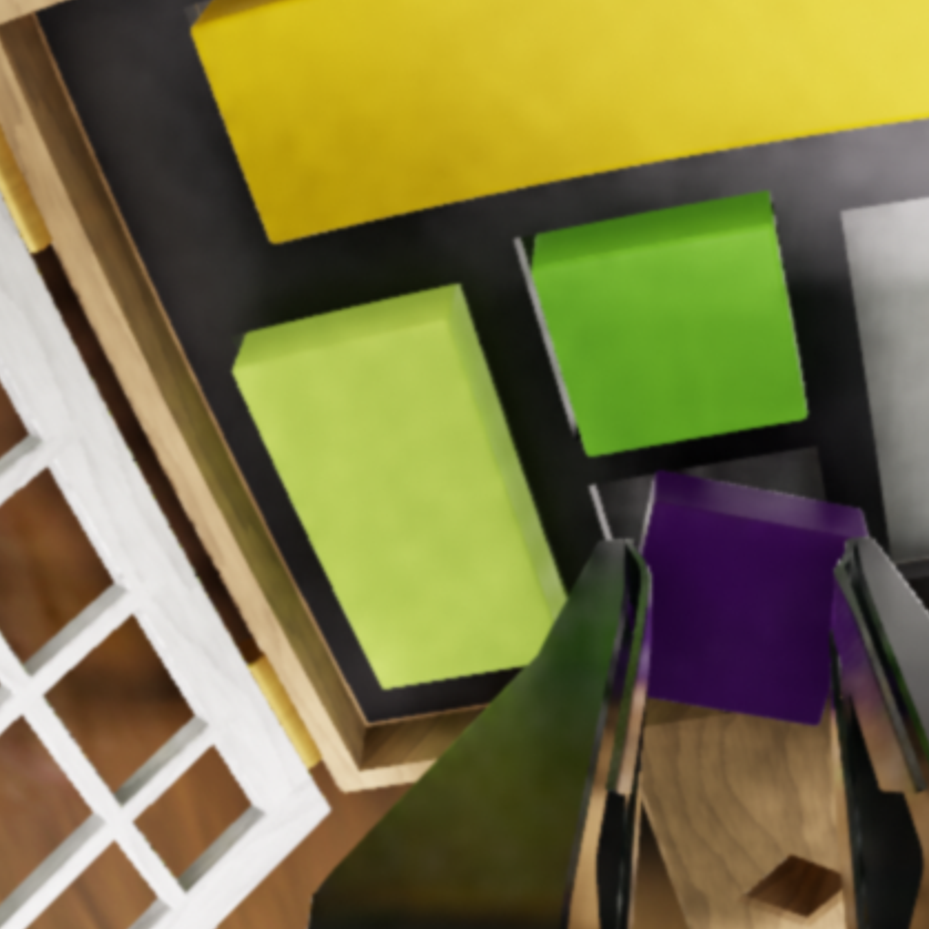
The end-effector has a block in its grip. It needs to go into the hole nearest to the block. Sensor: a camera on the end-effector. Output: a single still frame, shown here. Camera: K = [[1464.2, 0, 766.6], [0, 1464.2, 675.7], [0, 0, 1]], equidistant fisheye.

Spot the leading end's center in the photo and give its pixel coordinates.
(737, 580)
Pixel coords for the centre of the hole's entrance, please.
(722, 551)
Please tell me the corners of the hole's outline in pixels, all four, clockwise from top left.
(587, 485), (817, 445), (846, 612), (638, 646)
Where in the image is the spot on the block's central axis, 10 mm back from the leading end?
(739, 616)
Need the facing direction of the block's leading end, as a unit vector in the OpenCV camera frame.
[-0.04, -0.51, 0.86]
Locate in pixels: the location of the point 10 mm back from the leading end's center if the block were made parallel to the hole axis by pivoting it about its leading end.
(741, 633)
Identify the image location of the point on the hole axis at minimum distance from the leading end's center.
(724, 580)
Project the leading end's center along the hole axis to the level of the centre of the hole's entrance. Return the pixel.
(735, 551)
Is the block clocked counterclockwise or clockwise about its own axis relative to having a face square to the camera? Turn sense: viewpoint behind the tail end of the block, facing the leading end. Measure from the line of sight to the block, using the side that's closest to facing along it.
clockwise
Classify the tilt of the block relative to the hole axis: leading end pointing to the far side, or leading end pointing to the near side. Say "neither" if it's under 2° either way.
far side
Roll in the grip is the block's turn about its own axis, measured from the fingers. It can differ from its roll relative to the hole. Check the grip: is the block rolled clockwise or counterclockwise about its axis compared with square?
clockwise
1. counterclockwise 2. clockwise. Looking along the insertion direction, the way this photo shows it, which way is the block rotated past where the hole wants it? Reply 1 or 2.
2
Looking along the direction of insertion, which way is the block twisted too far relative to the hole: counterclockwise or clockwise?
clockwise
